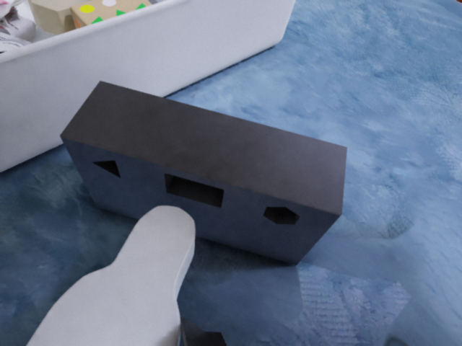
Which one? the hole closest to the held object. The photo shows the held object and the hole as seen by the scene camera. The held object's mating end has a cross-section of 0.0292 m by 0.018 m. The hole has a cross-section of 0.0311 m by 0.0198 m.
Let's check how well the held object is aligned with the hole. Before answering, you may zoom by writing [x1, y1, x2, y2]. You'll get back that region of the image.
[40, 106, 280, 346]
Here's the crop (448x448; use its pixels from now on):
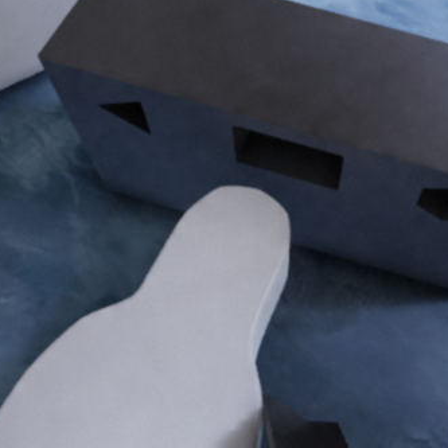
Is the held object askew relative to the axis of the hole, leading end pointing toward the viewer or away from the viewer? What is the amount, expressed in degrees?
Away, 2°
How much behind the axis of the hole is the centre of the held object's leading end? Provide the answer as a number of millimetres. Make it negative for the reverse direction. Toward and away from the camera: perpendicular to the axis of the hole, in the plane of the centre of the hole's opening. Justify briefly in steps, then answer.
Leading end at (259, 204), hole at (287, 159)
Gap along the axis ≈ 12.2 mm
Pushed straight in, it lands at (274, 167)
Its miss has a component of 12.4 px away from the viewer
Scale that way ≈ 1.65 px/mm
Offset = 12.4 / 1.65 = 7.5 mm
So: 7.5
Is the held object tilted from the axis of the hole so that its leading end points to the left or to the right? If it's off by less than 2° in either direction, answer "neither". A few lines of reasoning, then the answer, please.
Leading end at (259, 204)
50 mm back along its center line: (165, 381)
If it were straight, that would be at (186, 391)
The difference has a component of 23.1 px to the left
At about 4.38 px/mm, that's 23.1 / 4.38 = 5.3 mm
Its tail end leans asin(5.3 / 50) = 6° that way, so its leading end points to the right
So: Right
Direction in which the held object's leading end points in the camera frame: [0.34, -0.74, 0.58]
